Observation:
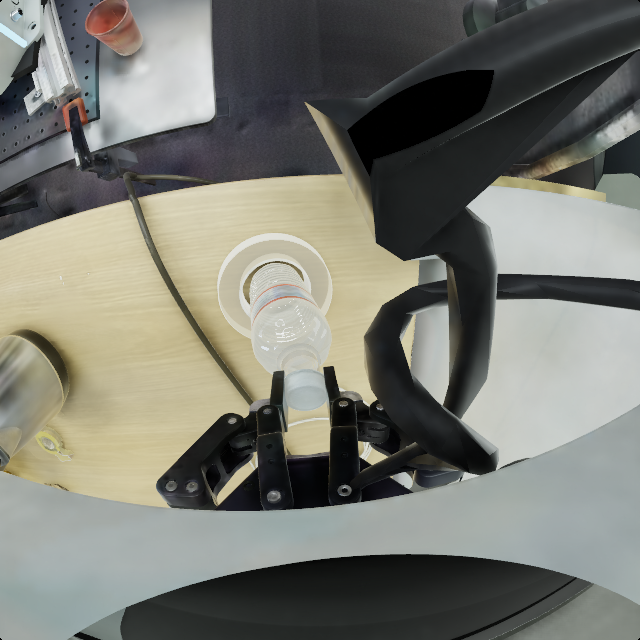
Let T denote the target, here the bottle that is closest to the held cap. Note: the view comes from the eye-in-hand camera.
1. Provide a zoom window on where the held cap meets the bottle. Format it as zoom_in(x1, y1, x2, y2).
zoom_in(260, 330, 360, 430)
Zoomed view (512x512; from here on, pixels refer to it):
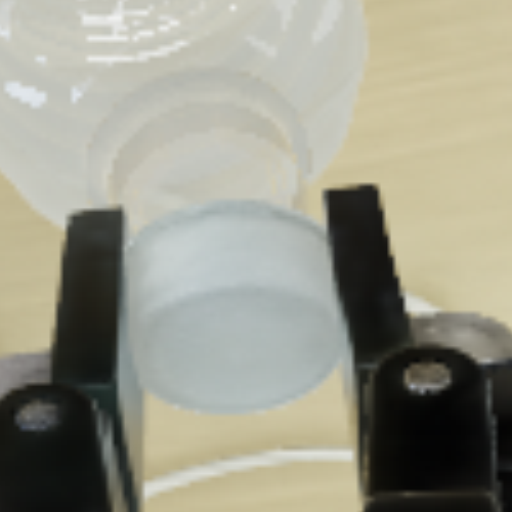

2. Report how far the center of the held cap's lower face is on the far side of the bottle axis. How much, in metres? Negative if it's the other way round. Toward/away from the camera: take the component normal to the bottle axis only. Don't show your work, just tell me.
+0.002

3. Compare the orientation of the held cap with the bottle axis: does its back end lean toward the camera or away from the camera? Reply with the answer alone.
away

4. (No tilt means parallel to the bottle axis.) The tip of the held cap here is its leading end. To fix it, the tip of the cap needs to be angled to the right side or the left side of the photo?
It needs to be angled to the left side.

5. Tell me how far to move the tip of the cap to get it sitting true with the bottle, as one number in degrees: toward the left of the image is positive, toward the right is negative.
9°
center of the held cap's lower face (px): (229, 277)
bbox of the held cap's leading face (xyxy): [111, 197, 346, 348]
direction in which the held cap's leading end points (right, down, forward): [-0.10, -0.62, 0.78]
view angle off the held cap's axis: 50 degrees
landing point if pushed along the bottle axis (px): (214, 231)
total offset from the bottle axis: 0.002 m
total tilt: 16 degrees
